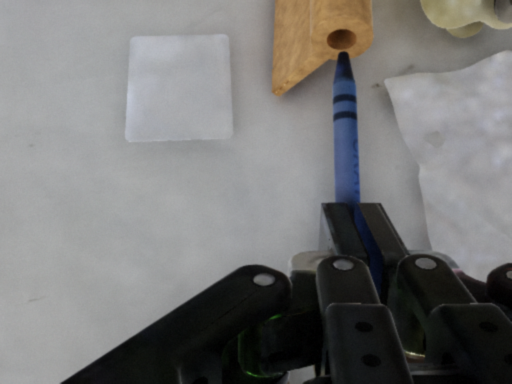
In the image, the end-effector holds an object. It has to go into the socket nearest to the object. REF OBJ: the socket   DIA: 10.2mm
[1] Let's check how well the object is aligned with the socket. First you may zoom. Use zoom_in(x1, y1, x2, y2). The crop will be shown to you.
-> zoom_in(260, 0, 390, 130)
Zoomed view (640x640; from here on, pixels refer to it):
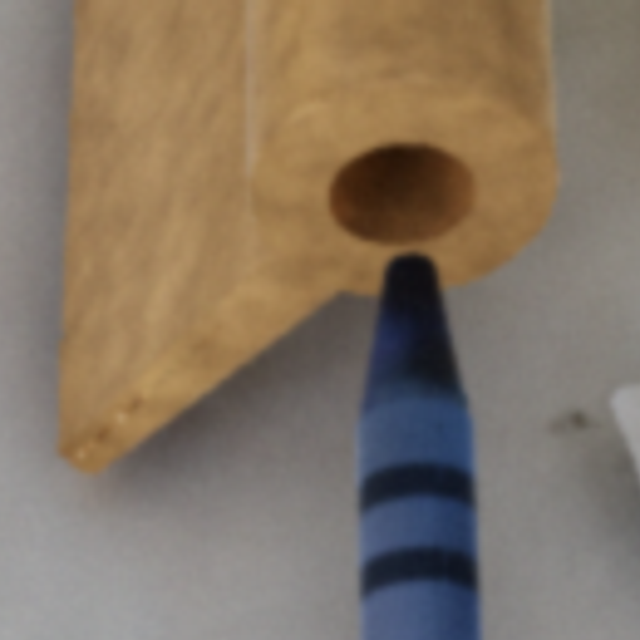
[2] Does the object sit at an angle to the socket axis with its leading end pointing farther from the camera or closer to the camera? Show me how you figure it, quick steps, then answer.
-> If it were straight, the object would be seen about 49° from end-on
It's seen about 60° from end-on
Its back end leans 60 - 49 = 11° farther from the camera, so its leading end points closer to the camera
=> Closer
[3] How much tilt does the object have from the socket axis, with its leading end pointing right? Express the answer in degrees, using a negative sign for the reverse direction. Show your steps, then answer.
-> Leading end at (410, 262)
20 mm back along its center line: (417, 529)
If it were straight, that would be at (416, 500)
The difference has a component of 0.3 px right
At about 15.36 px/mm, that's 0.3 / 15.36 = 0.0 mm
Its back end leans asin(0.0 / 20) = 0° that way
=> 0
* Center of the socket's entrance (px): (401, 195)
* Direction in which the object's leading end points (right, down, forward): [0.02, -0.96, 0.29]
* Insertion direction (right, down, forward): [0.05, -0.89, 0.46]
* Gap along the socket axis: 6.3 mm
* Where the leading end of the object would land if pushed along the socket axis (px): (407, 192)
